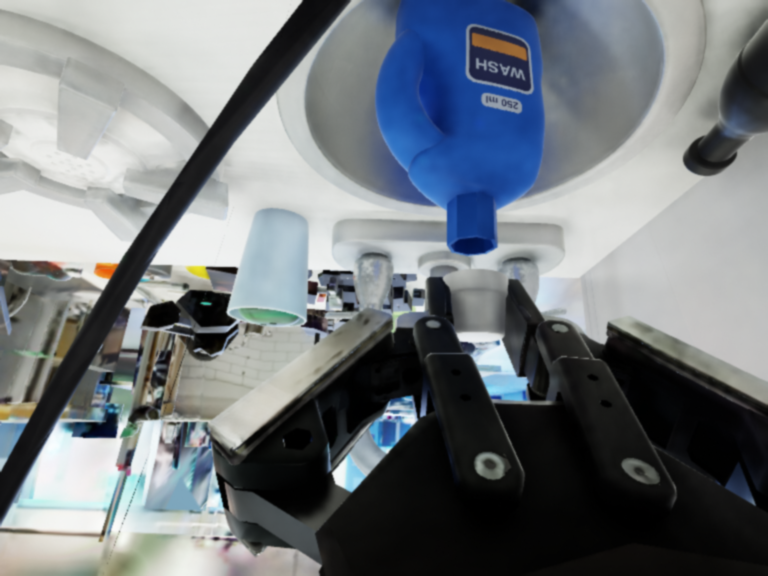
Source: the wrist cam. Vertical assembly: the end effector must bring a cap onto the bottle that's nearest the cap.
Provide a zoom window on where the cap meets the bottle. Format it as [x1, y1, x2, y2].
[420, 190, 610, 380]
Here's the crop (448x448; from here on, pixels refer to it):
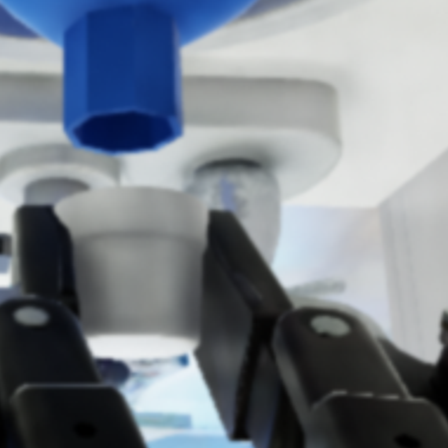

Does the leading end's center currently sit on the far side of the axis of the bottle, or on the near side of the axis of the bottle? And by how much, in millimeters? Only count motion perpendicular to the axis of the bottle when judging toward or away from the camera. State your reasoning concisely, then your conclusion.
Leading end at (128, 211), bottle at (122, 133)
Gap along the axis ≈ 13.6 mm
Pushed straight on, it lands at (126, 136)
Its miss has a component of 3.7 px to the far side
Scale that way ≈ 2.41 px/mm
Offset = 3.7 / 2.41 = 1.5 mm
=> far side, 1.5 mm
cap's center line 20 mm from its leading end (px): (130, 329)
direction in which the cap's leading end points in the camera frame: [0.05, -0.95, 0.31]
